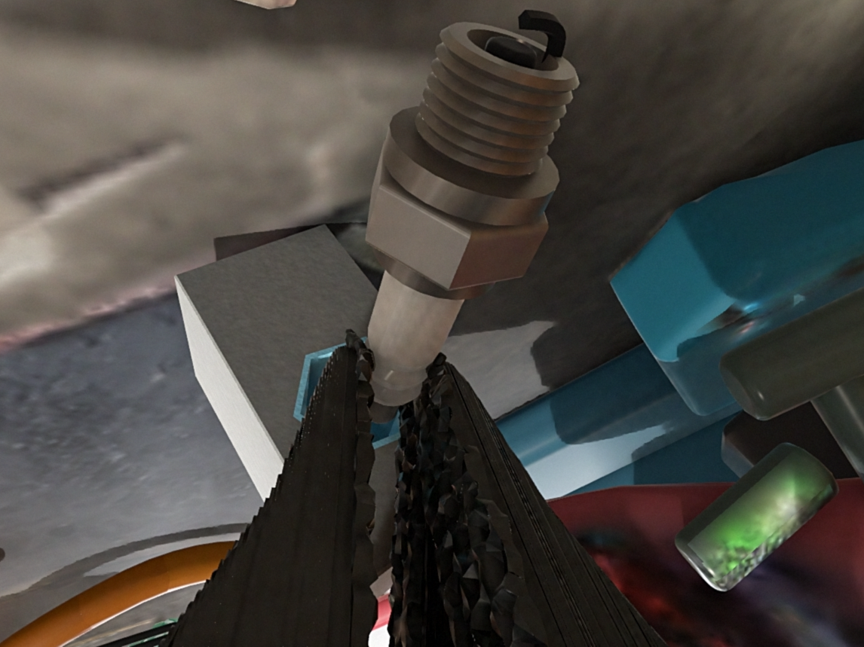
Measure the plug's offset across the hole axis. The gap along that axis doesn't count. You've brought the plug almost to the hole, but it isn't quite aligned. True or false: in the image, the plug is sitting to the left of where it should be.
False
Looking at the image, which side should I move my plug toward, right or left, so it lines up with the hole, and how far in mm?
Left, 4.1 mm
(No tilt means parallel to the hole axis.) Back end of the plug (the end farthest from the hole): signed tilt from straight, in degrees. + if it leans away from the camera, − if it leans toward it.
10°
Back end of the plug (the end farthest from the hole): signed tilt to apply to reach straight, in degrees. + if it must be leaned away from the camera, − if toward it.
-10°
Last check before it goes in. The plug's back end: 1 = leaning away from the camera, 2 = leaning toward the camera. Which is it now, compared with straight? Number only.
1
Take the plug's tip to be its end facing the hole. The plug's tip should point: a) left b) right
b
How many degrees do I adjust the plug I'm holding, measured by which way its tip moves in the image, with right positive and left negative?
2°
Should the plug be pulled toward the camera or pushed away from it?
pushed
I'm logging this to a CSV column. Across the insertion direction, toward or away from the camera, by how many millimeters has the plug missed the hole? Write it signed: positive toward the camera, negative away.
15.0
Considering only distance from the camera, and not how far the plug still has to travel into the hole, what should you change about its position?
Move it farther from the camera
